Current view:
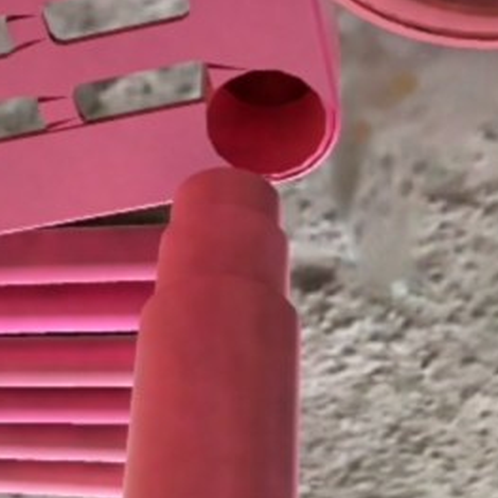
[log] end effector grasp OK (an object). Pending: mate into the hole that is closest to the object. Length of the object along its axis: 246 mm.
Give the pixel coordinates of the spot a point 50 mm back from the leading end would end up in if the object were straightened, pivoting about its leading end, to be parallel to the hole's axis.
[213, 430]

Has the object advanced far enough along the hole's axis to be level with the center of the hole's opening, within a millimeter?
no

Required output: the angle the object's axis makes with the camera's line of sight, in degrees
47°

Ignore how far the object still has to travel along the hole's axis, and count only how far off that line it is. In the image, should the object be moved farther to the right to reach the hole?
Yes

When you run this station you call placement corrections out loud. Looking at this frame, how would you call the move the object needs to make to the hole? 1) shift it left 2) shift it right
2

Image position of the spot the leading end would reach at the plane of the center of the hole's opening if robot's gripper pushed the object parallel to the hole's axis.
[233, 107]

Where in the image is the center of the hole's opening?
[266, 123]

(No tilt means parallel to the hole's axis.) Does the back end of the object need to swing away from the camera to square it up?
No

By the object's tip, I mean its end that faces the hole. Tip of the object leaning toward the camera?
Yes

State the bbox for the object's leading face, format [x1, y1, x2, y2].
[171, 167, 282, 245]

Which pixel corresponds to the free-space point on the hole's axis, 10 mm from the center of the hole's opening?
[265, 156]

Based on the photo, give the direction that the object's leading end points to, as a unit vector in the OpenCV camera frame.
[0.05, -0.87, 0.49]

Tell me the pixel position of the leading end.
[227, 207]

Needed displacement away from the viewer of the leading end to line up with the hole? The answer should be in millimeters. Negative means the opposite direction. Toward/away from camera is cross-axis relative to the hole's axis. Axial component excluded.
2.8

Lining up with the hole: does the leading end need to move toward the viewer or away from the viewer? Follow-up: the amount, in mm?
away, 2.8 mm
